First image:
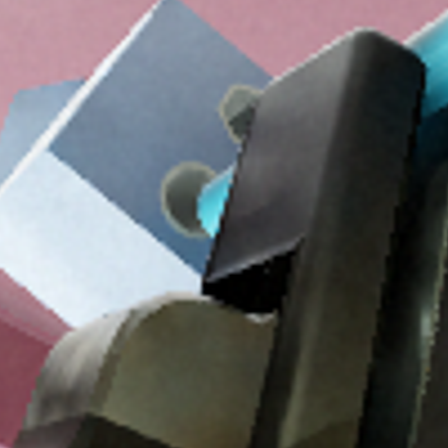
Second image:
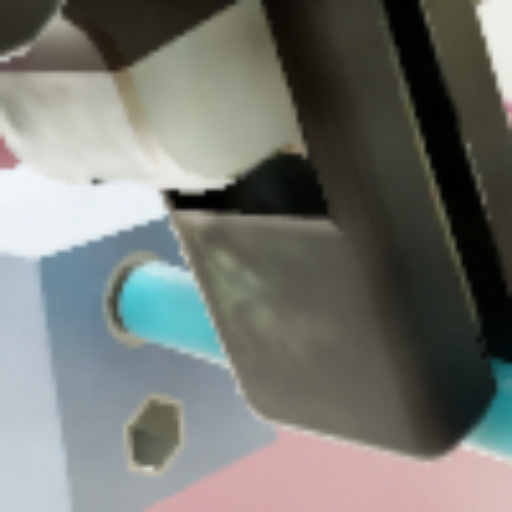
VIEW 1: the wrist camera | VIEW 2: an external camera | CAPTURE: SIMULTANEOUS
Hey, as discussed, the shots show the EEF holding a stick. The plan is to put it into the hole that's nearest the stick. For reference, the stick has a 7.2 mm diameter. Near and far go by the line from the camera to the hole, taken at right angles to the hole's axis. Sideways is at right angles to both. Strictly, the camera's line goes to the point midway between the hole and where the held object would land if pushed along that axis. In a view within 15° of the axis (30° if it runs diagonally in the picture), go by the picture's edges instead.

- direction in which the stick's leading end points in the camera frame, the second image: [-0.72, -0.22, 0.66]
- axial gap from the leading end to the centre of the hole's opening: 3.7 mm
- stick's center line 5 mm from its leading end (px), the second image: (179, 309)
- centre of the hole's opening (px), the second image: (139, 298)
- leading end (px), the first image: (220, 213)
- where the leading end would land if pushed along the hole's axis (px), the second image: (117, 293)
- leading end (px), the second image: (143, 298)
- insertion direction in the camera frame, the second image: [-0.74, -0.15, 0.65]
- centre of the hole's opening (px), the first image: (195, 199)
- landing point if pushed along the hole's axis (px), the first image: (207, 222)
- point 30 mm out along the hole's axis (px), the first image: (322, 104)
